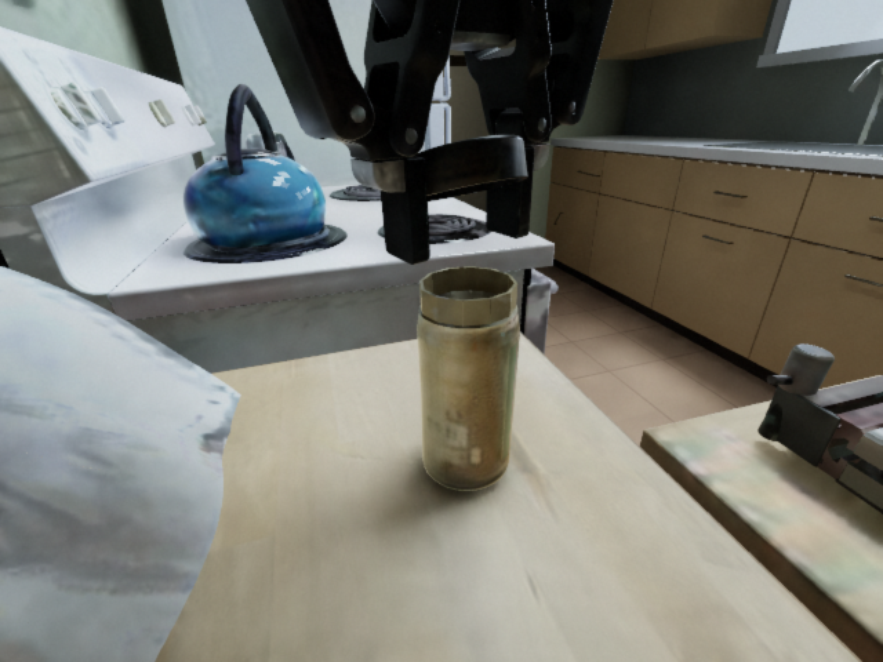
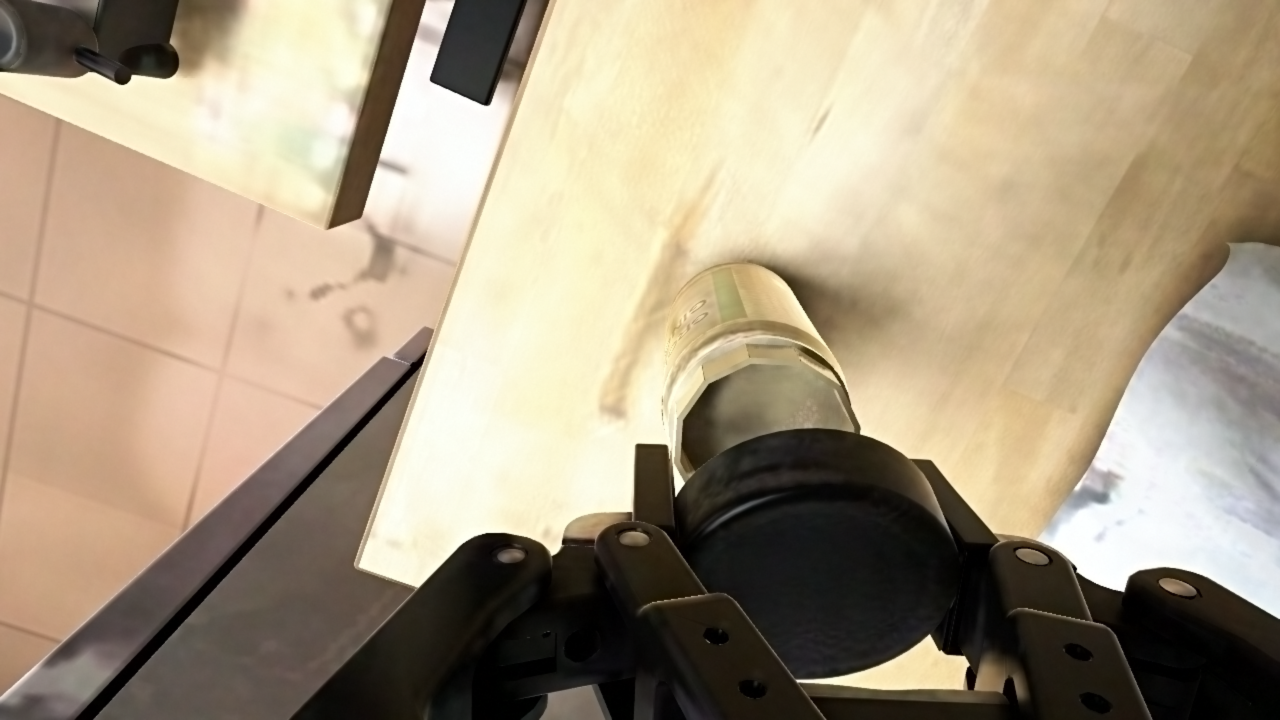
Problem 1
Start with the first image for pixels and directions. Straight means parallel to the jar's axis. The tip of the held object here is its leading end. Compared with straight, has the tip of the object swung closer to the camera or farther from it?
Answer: closer
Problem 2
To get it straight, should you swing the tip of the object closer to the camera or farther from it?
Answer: farther
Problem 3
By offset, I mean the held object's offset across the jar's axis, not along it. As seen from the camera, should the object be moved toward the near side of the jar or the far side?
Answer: far
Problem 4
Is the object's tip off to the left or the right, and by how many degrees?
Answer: The right, 9.8°
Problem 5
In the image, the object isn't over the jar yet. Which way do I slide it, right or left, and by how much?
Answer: Right, 0.7 mm
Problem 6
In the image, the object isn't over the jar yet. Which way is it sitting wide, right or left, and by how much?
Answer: Left, 0.7 mm
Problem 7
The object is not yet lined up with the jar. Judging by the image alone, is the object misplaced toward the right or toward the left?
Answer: Toward the left
